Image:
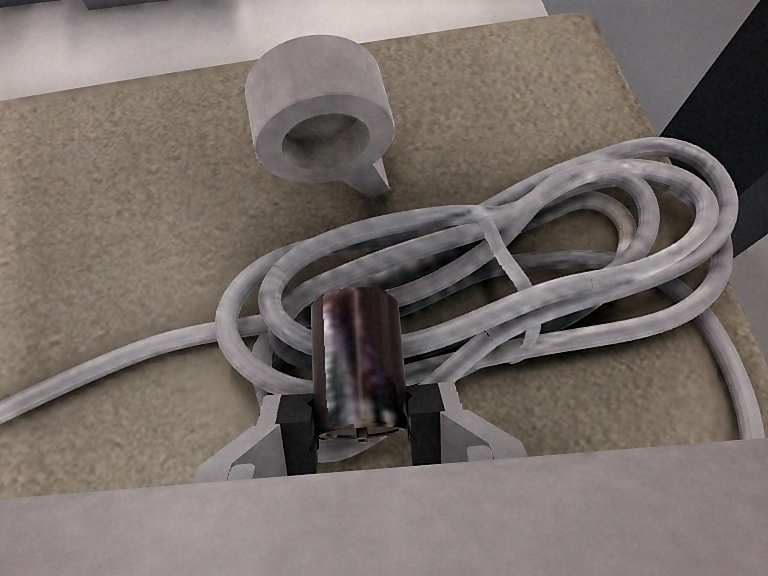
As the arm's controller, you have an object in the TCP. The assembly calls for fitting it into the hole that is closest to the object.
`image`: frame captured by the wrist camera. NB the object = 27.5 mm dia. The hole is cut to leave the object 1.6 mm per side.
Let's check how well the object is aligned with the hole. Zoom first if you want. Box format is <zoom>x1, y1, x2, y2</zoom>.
<zoom>110, 20, 560, 470</zoom>
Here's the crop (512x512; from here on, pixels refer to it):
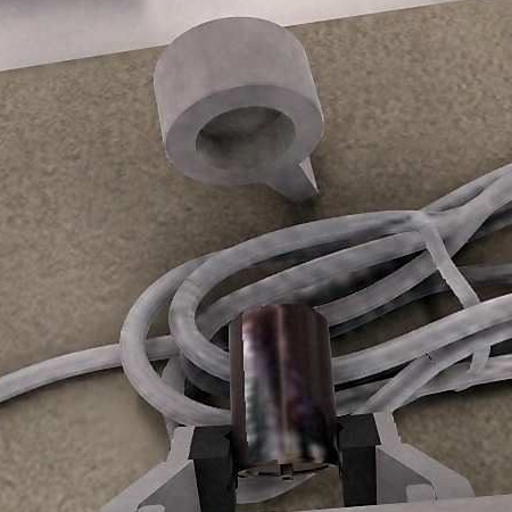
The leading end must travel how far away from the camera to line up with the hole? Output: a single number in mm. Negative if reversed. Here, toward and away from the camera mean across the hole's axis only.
-5.0
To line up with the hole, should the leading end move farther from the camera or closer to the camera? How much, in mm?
5.0 mm closer
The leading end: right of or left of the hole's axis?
left
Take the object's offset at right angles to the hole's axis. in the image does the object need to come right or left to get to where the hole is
right
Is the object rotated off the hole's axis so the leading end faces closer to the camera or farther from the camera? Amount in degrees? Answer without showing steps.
0°
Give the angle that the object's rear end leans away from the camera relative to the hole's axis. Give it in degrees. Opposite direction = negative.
0
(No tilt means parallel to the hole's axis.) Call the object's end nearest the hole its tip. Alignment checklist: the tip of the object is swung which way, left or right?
right
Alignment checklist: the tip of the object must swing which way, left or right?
left
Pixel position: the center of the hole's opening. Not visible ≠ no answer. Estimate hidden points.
[246, 140]
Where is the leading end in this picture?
[278, 320]
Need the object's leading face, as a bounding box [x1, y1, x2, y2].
[229, 301, 326, 336]
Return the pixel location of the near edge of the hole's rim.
[239, 107]
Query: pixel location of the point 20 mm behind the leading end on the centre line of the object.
[282, 390]
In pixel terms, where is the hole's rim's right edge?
[295, 130]
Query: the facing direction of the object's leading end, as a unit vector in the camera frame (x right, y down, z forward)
[-0.07, -0.93, 0.37]
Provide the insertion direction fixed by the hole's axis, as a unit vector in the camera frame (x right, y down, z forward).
[-0.22, -0.91, 0.36]
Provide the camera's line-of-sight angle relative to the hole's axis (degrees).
54
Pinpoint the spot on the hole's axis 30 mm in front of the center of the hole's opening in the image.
[265, 226]
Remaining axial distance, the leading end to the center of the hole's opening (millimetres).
56.9 mm
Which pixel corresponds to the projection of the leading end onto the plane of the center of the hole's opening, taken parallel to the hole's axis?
[241, 151]
